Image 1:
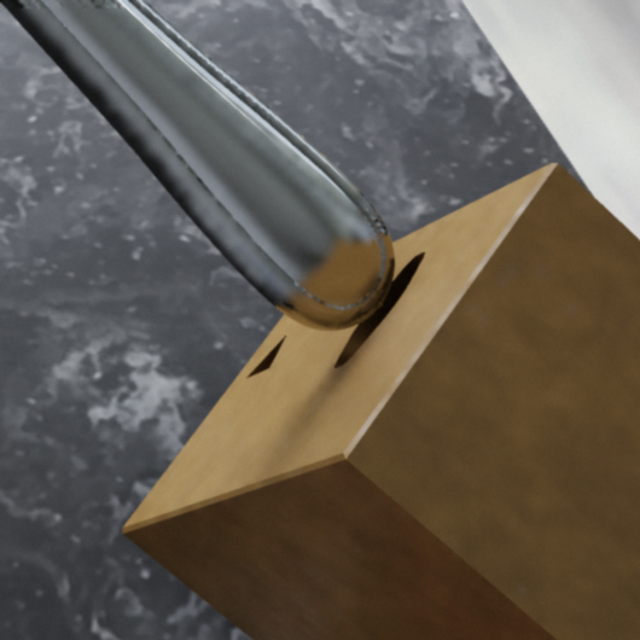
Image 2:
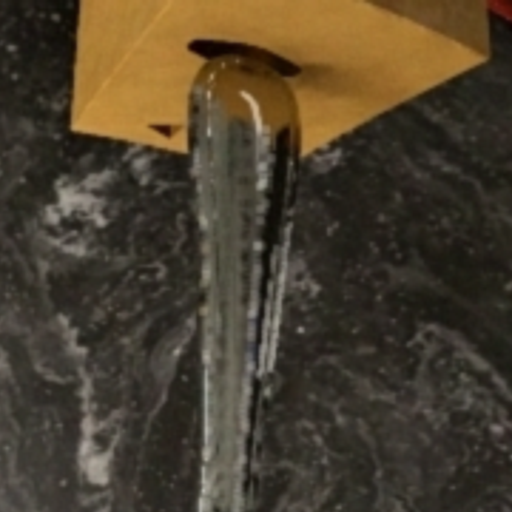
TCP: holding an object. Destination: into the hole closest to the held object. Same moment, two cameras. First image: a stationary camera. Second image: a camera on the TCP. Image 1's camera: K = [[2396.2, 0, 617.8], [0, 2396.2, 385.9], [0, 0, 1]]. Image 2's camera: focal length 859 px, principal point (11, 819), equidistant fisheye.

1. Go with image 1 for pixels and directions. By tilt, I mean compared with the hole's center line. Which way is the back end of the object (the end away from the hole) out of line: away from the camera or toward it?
Toward it
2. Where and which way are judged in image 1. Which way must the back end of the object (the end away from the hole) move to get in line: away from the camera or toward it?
Away from the camera
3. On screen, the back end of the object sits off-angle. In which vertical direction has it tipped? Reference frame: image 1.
Up
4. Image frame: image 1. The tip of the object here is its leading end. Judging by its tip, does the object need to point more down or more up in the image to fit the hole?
up
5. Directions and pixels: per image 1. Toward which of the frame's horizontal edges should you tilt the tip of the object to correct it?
Toward the top edge
